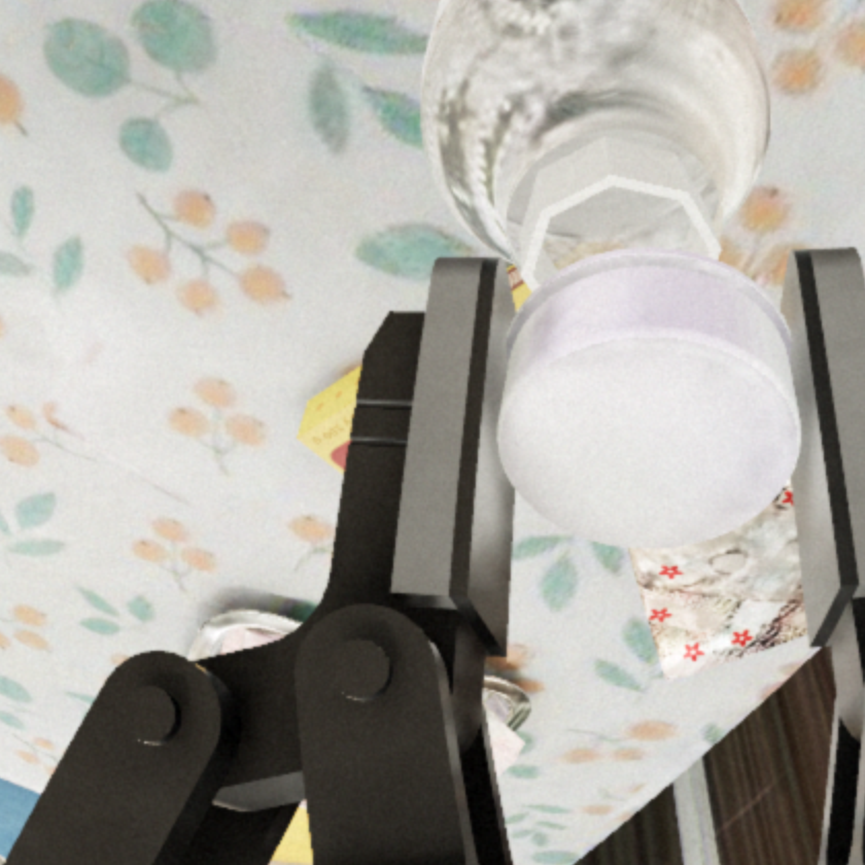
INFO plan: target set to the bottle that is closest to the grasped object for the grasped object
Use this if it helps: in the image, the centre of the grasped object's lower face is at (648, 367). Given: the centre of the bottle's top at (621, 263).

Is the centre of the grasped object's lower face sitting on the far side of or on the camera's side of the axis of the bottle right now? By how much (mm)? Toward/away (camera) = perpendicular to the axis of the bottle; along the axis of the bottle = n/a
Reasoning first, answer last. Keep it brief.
Leading end at (648, 367), bottle at (621, 263)
Gap along the axis ≈ 23.1 mm
Pushed straight on, it lands at (627, 253)
Its miss has a component of 9.1 px towards the camera
Scale that way ≈ 6.54 px/mm
Offset = 9.1 / 6.54 = 1.4 mm
Final answer: 1.4 mm to the camera's side
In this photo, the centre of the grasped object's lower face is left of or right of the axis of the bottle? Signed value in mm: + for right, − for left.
1.0
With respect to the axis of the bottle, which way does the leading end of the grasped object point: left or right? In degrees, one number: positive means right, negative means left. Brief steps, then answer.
Leading end at (648, 367)
10 mm back along its center line: (649, 430)
If it were straight, that would be at (660, 429)
The difference has a component of 10.8 px left
At about 9.99 px/mm, that's 10.8 / 9.99 = 1.1 mm
Its rear end leans asin(1.1 / 10) = 6° that way, so its leading end points right
Final answer: 6
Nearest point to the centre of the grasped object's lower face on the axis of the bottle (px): (641, 379)
